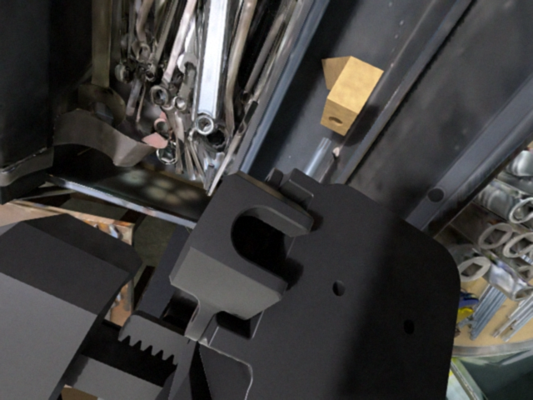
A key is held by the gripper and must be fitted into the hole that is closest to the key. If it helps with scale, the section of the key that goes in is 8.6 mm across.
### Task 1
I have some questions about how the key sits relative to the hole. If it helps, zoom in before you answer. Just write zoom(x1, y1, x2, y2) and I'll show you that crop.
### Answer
zoom(270, 100, 370, 200)
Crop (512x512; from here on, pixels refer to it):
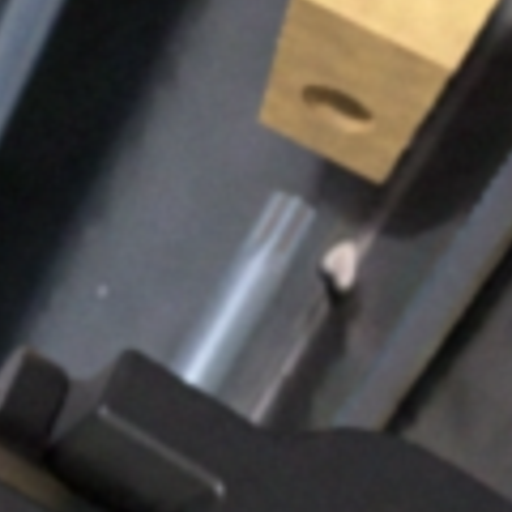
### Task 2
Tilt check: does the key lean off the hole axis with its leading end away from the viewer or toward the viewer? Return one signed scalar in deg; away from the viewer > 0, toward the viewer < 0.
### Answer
5
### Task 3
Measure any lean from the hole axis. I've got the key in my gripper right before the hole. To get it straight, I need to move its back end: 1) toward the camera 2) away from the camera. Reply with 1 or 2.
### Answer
2
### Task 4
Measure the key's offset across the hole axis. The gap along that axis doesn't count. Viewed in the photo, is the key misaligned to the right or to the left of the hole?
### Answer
Right
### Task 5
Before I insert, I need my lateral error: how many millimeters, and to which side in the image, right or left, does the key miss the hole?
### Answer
1.6 mm, right
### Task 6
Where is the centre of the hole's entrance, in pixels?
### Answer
[338, 109]
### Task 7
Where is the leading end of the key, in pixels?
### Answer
[295, 204]
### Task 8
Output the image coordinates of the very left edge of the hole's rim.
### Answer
[301, 90]
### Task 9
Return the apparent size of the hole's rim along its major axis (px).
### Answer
82
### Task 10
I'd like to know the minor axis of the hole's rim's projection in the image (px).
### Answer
33
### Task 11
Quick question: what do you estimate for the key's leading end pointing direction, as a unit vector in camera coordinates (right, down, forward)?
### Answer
[0.51, -0.86, 0.04]
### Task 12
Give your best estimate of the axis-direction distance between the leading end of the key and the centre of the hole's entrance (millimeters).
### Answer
13.8
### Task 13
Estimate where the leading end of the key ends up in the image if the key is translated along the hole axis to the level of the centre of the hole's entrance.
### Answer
[343, 121]
